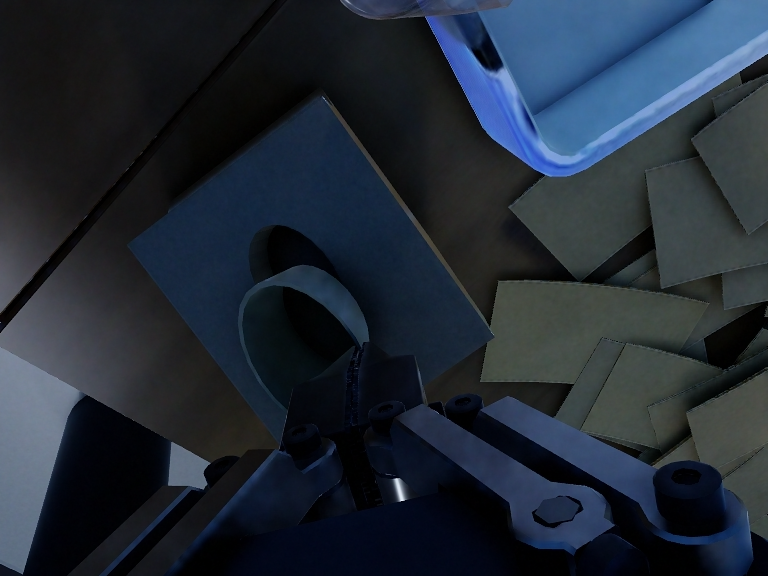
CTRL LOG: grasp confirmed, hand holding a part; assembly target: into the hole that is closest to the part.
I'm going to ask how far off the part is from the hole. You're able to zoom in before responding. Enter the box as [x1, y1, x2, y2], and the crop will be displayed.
[200, 180, 490, 470]
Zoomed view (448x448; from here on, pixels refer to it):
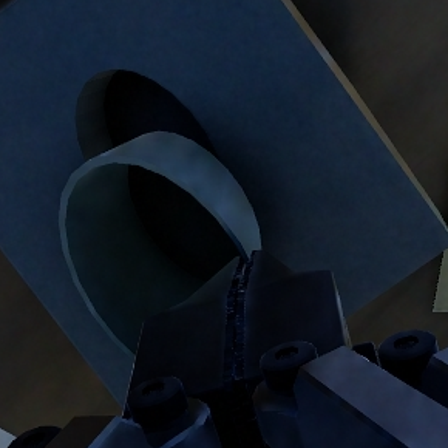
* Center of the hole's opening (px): [151, 159]
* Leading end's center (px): [193, 209]
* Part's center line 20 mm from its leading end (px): [183, 234]
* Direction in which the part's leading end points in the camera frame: [0.02, -0.20, 0.98]
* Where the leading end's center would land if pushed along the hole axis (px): [199, 201]
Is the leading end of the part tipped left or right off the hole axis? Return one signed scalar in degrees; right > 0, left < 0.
-2
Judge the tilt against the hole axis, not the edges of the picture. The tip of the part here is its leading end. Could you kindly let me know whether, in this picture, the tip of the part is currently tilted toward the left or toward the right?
The tip is tilted toward the left.
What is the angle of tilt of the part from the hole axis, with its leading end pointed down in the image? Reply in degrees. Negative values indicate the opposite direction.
-3
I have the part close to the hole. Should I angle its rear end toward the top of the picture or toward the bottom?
Top
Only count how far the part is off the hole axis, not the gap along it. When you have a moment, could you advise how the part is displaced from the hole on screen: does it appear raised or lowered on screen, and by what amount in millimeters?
Lowered, 8.8 mm
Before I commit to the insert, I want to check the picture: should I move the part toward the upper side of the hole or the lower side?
Move it toward the upper side in the picture.
